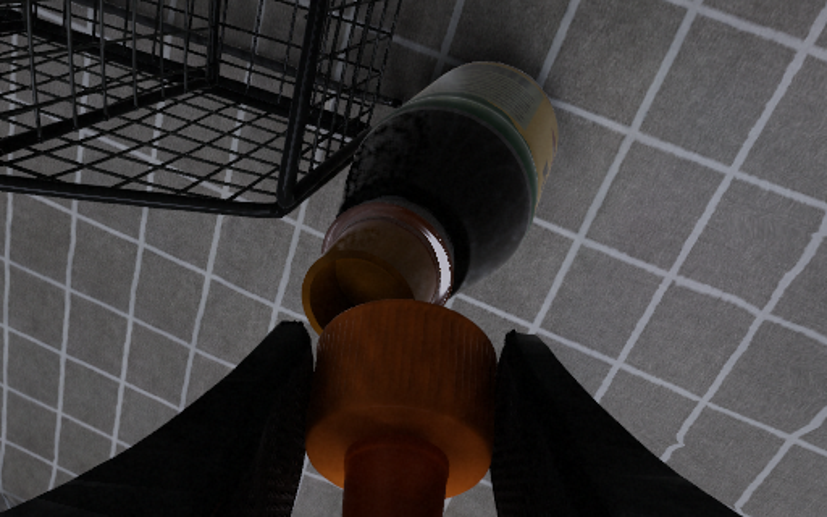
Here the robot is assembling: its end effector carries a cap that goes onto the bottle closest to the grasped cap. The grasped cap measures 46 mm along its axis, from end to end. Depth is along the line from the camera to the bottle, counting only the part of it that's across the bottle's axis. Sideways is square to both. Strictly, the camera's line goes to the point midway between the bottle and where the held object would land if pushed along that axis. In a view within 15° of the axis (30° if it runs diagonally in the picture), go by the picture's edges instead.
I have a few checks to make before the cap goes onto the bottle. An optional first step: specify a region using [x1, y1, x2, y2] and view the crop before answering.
[250, 87, 680, 517]
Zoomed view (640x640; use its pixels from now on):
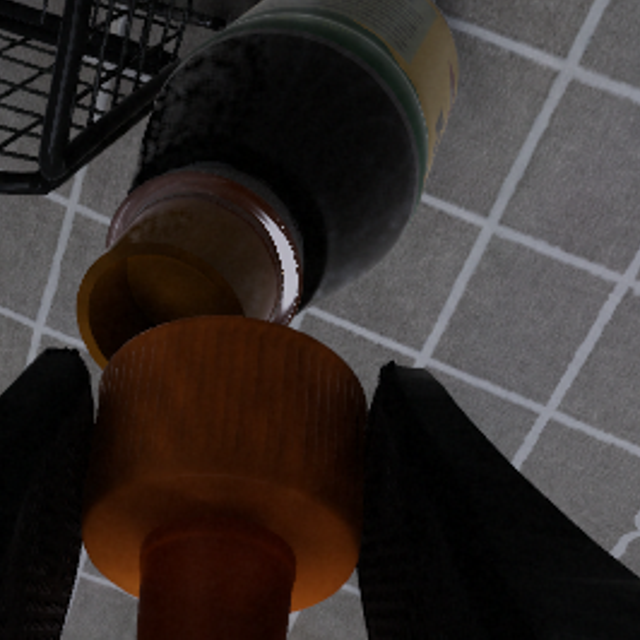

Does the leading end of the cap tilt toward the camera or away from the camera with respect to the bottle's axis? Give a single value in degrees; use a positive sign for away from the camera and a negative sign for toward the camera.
-11

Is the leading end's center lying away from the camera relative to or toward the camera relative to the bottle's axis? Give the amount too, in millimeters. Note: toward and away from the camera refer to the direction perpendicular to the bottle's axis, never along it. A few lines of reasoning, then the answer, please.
Leading end at [232, 405], bottle at [160, 326]
Gap along the axis ≈ 16.7 mm
Pushed straight on, it lands at [267, 338]
Its miss has a component of 47.0 px toward the camera
Scale that way ≈ 6.18 px/mm
Offset = 47.0 / 6.18 = 7.6 mm
Answer: Toward, 7.6 mm

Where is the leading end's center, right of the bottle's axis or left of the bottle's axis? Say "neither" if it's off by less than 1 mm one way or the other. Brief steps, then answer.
Leading end at [232, 405], bottle at [160, 326]
Gap along the axis ≈ 16.7 mm
Pushed straight on, it lands at [267, 338]
Its miss has a component of 97.5 px right
Scale that way ≈ 7.4 px/mm
Offset = 97.5 / 7.4 = 13.2 mm
Answer: Right

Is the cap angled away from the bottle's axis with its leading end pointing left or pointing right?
Left

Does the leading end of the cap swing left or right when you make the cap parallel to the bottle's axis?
Right
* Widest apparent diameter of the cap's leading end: 268 px
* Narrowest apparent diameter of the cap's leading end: 170 px
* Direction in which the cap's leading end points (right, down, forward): [0.07, -0.68, 0.73]
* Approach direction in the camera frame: [0.27, -0.40, 0.87]
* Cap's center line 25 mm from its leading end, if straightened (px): [160, 543]
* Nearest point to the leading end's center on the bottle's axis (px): [113, 389]
